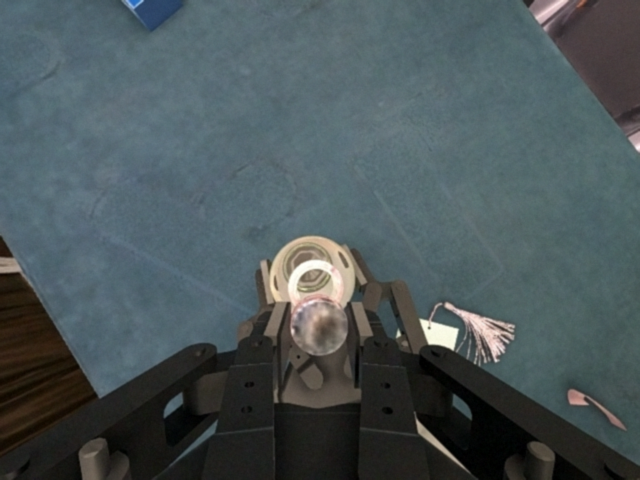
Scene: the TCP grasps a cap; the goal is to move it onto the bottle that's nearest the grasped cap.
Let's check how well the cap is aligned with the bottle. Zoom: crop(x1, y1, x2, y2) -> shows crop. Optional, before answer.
crop(240, 220, 420, 400)
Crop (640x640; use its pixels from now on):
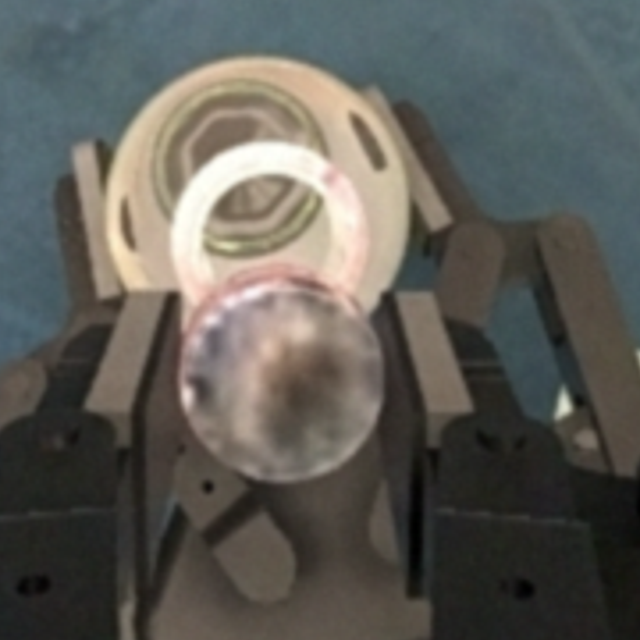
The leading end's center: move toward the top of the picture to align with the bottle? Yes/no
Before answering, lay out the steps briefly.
Leading end at (279, 364), bottle at (271, 245)
Gap along the axis ≈ 10.6 mm
Pushed straight on, it lands at (279, 350)
Its miss has a component of 105.2 px toward the bottom of the picture
Scale that way ≈ 6.71 px/mm
Offset = 105.2 / 6.71 = 15.7 mm
Answer: yes
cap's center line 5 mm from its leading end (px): (279, 373)
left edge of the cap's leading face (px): (178, 363)
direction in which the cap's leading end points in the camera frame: [0.01, 0.00, 1.00]
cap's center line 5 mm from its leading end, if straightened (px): (279, 370)
